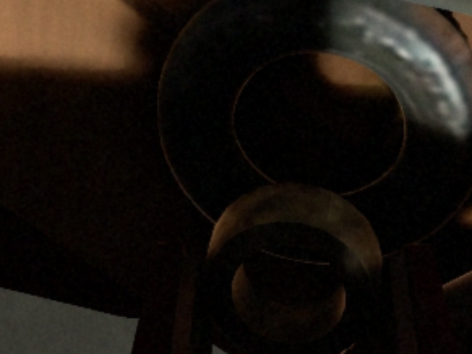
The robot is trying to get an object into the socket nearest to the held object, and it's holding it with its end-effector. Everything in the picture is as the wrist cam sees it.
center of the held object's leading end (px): (294, 261)
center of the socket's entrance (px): (314, 144)
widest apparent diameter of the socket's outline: 220 px
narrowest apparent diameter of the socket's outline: 187 px
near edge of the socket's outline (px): (334, 44)
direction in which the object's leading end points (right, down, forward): [0.17, -0.36, 0.92]
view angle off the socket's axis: 32°
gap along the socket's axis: 20.4 mm
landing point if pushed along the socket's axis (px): (311, 176)
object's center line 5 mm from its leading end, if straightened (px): (288, 286)

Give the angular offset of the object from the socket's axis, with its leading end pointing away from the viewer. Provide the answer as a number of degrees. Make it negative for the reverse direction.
10

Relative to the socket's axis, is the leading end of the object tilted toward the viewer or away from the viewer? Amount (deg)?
10° away

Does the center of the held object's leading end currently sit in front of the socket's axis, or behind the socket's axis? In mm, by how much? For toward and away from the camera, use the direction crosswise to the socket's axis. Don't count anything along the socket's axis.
5.8 mm behind

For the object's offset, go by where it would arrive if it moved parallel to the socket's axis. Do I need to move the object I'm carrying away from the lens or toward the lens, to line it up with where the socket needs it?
I need to move it toward the lens.
